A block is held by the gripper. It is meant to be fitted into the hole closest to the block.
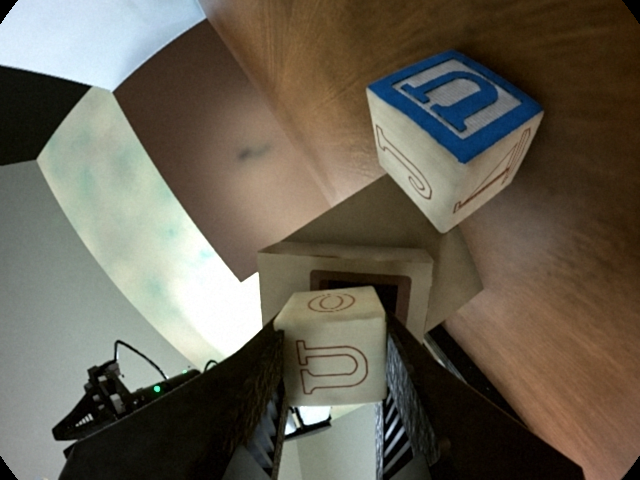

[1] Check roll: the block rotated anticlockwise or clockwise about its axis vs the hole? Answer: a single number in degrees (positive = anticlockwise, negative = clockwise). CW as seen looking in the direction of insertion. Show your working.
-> Across its leading end, its midline runs from [297, 329] to [376, 323]
Matched to the hole, that would run from [297, 324] to [376, 327]
So it's rolled about 8° anticlockwise
Final answer: 8
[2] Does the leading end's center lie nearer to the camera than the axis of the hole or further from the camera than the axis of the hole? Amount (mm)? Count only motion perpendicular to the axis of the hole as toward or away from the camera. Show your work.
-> Leading end at [336, 326], hole at [357, 319]
Gap along the axis ≈ 7.2 mm
Pushed straight in, it lands at [339, 318]
Its miss has a component of 4.4 px further from the camera
Scale that way ≈ 2.2 px/mm
Offset = 4.4 / 2.2 = 2.0 mm
Final answer: Further, 2.0 mm
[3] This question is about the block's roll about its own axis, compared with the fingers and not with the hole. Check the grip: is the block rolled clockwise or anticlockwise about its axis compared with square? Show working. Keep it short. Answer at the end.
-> Across its leading end, its midline runs from [297, 329] to [376, 323]
Square in the fingers, that would run from [297, 324] to [376, 328]
So it's rolled about 8° anticlockwise
Final answer: Anticlockwise
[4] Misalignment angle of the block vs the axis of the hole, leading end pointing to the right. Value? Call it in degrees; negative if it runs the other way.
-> -7
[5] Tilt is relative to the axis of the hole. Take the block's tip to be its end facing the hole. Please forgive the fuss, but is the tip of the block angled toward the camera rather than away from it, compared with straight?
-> No
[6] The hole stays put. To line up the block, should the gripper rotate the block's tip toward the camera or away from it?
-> Rotate the tip 8° toward the camera.
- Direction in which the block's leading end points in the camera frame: [0.09, -0.06, 0.99]
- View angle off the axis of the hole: 27 degrees
